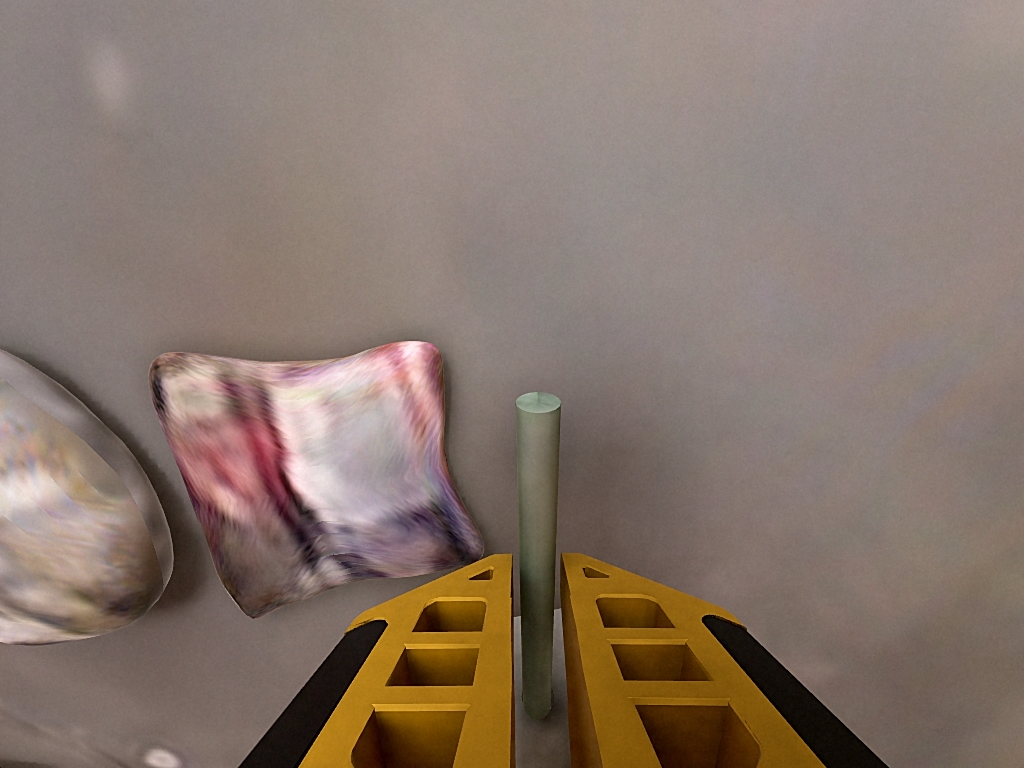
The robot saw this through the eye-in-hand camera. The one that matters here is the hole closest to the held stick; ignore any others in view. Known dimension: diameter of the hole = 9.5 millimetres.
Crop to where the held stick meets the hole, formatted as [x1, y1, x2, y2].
[440, 578, 630, 768]
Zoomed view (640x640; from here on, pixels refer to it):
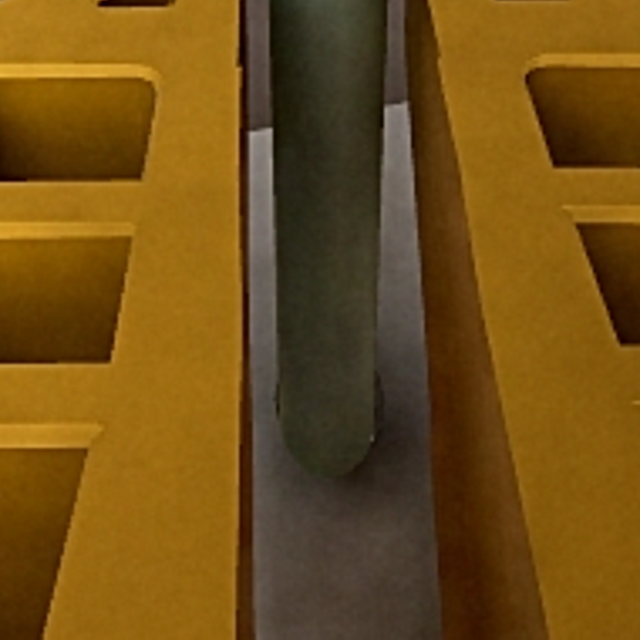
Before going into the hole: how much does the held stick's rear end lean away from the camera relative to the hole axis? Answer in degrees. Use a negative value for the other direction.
-6
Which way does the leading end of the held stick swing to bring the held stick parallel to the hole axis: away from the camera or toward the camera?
Toward
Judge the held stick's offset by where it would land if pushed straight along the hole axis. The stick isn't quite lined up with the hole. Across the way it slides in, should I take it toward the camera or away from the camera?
away
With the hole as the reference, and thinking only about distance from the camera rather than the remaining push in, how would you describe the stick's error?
Closer to the camera than the target
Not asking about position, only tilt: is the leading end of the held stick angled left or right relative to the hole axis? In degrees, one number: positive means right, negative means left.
-1
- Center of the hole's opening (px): [329, 397]
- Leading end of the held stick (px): [326, 419]
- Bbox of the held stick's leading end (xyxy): [278, 364, 373, 477]
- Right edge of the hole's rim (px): [385, 399]
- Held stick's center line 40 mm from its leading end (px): [327, 110]
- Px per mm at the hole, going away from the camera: 12.7
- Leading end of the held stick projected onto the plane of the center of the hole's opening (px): [326, 445]
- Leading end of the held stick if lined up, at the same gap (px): [329, 371]
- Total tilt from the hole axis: 6 degrees
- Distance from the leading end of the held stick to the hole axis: 4 mm
